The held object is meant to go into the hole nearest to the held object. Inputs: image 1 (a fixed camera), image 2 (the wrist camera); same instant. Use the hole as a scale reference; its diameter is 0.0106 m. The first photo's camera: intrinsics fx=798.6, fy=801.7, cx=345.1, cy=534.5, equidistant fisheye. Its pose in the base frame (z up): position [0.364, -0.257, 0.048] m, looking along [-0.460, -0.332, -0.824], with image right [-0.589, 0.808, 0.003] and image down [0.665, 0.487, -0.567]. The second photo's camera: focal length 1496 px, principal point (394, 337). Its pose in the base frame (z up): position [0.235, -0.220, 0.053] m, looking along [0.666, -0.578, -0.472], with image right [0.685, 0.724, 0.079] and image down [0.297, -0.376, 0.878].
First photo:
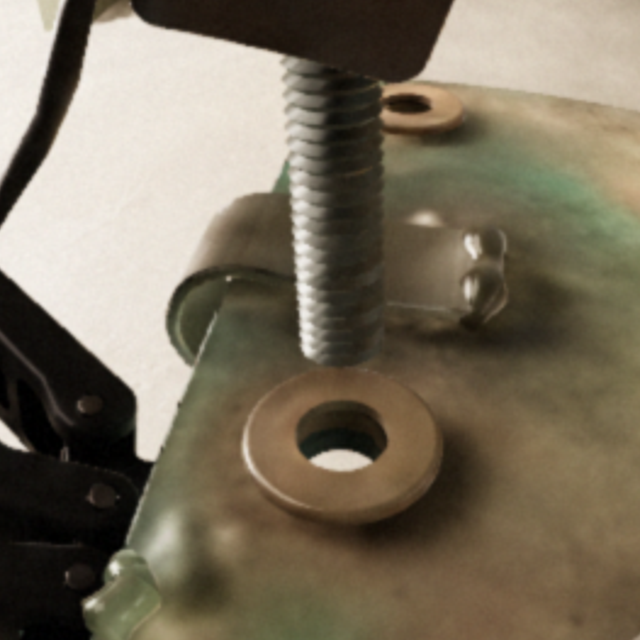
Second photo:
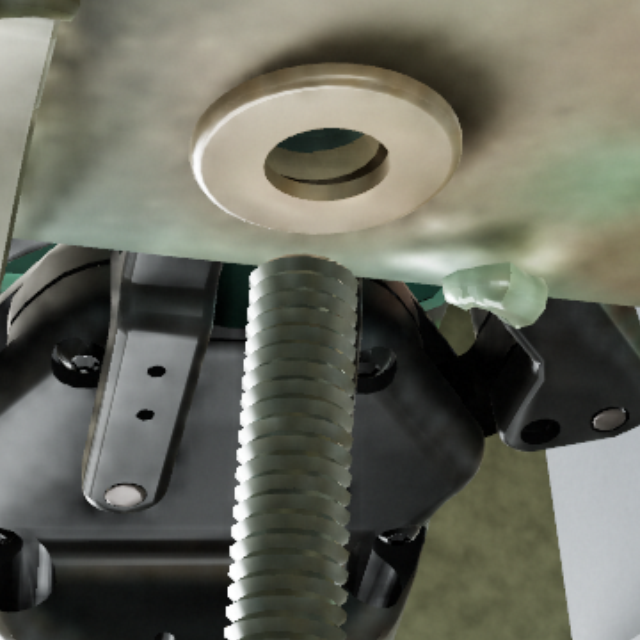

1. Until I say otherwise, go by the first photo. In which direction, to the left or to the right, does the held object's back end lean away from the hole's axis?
left
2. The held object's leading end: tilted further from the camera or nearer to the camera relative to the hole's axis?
nearer
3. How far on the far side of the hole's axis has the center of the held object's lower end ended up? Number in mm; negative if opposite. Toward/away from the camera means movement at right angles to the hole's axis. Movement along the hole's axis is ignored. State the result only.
2.6
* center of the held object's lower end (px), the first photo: (342, 347)
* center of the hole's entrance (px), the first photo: (342, 434)
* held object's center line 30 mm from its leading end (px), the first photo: (332, 83)
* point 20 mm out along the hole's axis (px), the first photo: (342, 301)
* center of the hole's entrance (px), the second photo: (327, 165)
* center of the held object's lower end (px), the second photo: (304, 275)
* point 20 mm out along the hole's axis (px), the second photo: (341, 367)
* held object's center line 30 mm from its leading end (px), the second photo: (285, 625)
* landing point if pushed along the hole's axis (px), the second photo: (297, 163)
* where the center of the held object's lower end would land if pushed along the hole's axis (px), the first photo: (342, 417)
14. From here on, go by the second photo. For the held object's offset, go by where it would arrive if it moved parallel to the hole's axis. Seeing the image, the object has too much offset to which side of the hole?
The left
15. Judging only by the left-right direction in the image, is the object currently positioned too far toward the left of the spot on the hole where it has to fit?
Yes
